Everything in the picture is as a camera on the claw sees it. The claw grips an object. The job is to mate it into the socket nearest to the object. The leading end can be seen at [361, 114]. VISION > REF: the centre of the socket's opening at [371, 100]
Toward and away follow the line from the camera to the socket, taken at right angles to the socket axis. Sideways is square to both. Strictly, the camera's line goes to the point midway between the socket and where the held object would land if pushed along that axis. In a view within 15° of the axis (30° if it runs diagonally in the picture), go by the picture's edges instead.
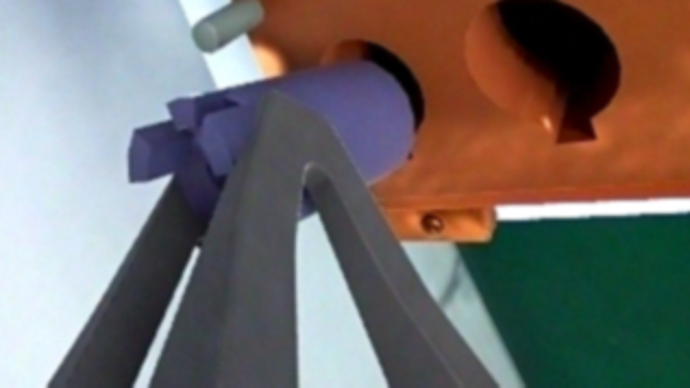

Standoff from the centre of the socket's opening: 7 mm
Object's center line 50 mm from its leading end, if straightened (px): [256, 237]
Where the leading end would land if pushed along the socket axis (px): [371, 102]
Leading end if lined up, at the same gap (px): [360, 112]

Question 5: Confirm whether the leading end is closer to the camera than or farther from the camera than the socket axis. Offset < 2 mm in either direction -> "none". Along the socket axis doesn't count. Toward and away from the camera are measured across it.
none

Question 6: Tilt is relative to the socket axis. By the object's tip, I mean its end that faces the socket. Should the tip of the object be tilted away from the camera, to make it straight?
No

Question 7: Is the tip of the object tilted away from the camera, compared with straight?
Yes
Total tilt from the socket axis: 16 deg
